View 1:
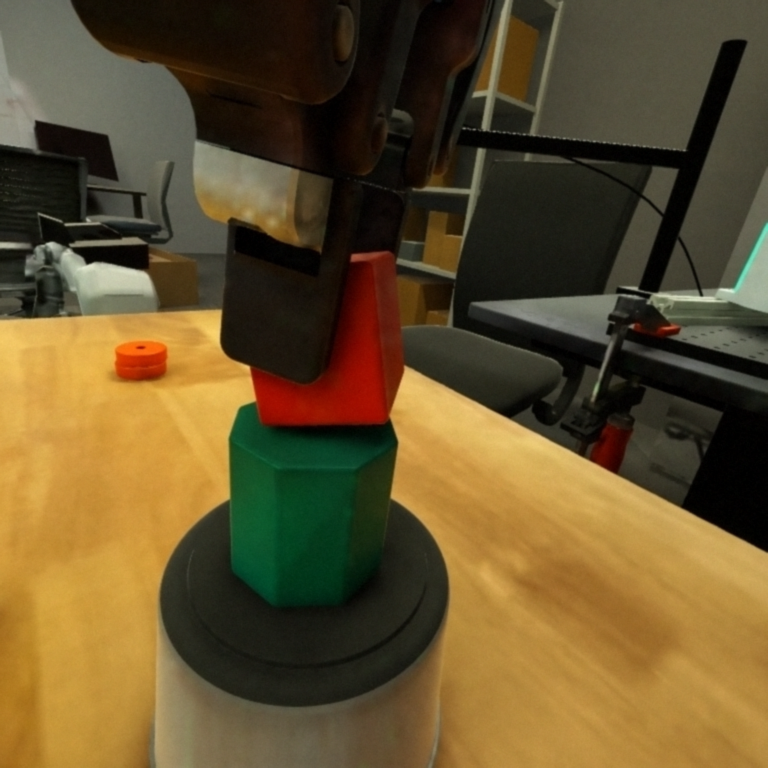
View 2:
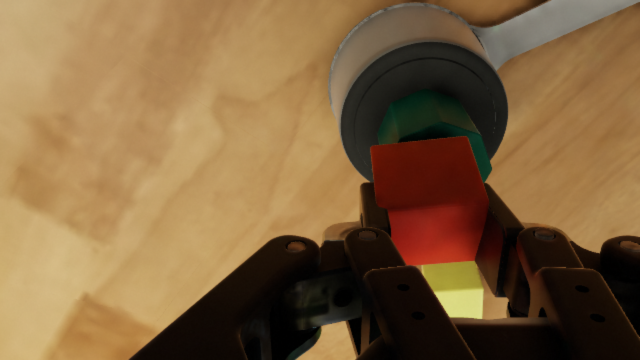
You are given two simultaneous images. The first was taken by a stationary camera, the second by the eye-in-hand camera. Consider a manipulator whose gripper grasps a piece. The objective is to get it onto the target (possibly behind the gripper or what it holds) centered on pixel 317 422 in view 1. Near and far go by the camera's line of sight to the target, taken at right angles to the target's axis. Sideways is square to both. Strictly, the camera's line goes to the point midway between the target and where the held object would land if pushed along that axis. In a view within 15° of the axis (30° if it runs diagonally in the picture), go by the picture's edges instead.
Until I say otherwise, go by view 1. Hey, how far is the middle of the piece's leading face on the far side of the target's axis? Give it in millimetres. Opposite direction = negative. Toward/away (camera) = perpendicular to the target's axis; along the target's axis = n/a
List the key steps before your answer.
View 1: leading end at (341, 397), target at (317, 422)
View 2: leading end at (418, 170), target at (437, 171)
Let g be the gap along the axis, d the offset away from view 1's camera, and s the offset to the right in view 1
s ≈ 5.3 mm
In view 1 it looks 6.5 mm out along the axis: 0.88 g + 0.47 d - 0.01 s = 6.5
In view 2 it looks -6.1 mm across the axis (right is positive): -1.0 d + 0.04 s = -6.1
Solving: g = 4.1 mm, d = 6.3 mm
Answer: +6.3
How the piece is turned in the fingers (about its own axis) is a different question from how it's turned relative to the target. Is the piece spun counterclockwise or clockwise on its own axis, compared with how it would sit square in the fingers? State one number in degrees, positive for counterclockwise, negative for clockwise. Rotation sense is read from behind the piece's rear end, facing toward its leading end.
+7
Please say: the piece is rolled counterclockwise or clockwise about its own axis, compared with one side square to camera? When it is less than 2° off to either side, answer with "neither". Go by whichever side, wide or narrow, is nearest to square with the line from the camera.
Clockwise
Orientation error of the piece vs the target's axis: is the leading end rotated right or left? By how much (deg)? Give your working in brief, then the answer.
Leading end at (341, 397)
10 mm back along its center line: (335, 358)
If it were straight, that would be at (344, 359)
The difference has a component of 8.4 px left
At about 4.21 px/mm, that's 8.4 / 4.21 = 2.0 mm
Its rear end leans asin(2.0 / 10) = 12° that way, so its leading end points right
Answer: Right, 12°
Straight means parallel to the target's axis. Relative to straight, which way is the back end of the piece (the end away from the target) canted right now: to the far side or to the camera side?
Far side
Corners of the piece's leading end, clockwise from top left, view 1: (307, 377), (405, 373), (388, 425), (258, 428)
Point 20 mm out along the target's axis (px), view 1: (321, 341)
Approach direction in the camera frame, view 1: [-0.11, 0.92, 0.38]
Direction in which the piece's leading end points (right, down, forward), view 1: [0.09, 0.94, 0.33]
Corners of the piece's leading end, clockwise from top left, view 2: (369, 144), (467, 133), (463, 194), (375, 202)
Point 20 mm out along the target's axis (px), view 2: (448, 199)
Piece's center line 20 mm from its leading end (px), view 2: (426, 209)
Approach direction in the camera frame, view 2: [0.04, -0.49, 0.87]
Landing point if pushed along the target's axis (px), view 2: (417, 165)
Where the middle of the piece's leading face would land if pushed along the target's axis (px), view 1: (339, 412)
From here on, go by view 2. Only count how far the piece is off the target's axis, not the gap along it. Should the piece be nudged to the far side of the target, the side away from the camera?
Yes
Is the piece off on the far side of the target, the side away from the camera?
No
